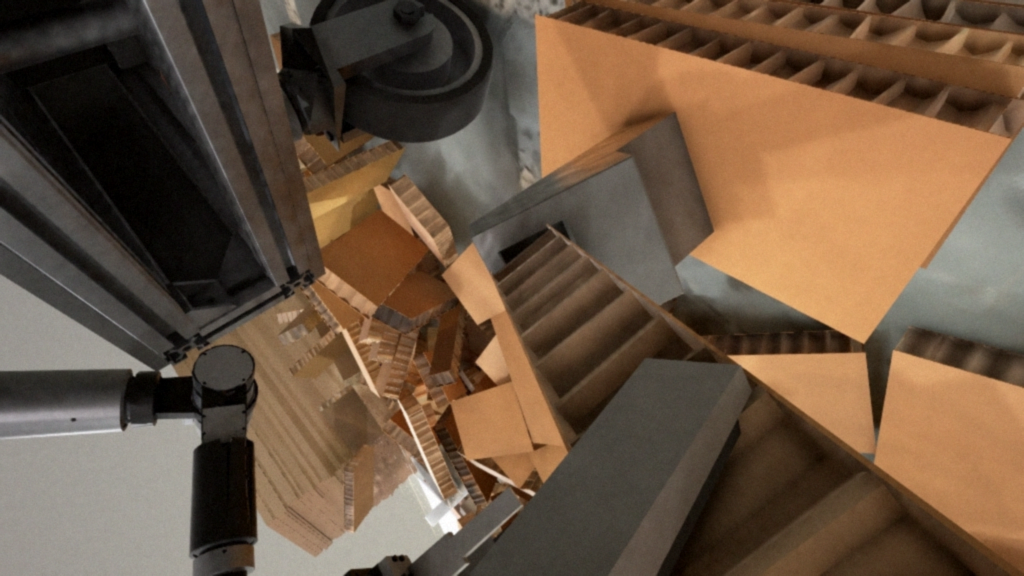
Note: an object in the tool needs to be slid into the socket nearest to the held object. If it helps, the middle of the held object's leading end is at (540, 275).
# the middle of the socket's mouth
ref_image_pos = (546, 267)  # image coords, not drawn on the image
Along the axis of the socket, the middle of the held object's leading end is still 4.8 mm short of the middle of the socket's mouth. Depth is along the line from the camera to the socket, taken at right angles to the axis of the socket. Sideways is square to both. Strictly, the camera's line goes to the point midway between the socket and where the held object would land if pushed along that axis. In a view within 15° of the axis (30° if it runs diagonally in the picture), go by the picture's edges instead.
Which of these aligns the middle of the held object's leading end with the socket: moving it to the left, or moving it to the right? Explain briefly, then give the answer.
Leading end at (540, 275), socket at (546, 267)
Gap along the axis ≈ 4.8 mm
Pushed straight in, it lands at (538, 270)
Its miss has a component of 9.0 px to the left
Scale that way ≈ 2.79 px/mm
Offset = 9.0 / 2.79 = 3.2 mm
=> right
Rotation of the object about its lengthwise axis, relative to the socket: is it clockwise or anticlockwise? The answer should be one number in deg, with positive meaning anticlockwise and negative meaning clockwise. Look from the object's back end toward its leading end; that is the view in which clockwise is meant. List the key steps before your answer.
Across its leading end, its midline runs from (512, 298) to (569, 251)
Matched to the socket, that would run from (507, 292) to (572, 258)
So it's rolled about 12° anticlockwise
=> +12
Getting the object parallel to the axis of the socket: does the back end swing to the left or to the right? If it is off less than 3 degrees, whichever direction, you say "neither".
left
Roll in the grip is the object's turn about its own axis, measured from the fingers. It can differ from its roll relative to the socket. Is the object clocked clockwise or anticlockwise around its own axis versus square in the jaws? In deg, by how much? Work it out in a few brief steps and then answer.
Across its leading end, its midline runs from (512, 298) to (569, 251)
Square in the fingers, that would run from (508, 293) to (572, 256)
So it's rolled about 9° anticlockwise
=> 9 degrees anticlockwise
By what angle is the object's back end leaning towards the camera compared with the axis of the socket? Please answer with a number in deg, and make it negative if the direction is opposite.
+1
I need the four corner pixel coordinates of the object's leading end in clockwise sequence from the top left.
(489, 271), (547, 223), (589, 278), (534, 323)
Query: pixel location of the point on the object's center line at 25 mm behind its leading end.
(557, 296)
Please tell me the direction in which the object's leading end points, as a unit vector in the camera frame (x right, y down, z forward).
[-0.16, -0.29, 0.94]
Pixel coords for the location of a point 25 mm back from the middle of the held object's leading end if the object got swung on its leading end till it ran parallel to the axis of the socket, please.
(553, 300)
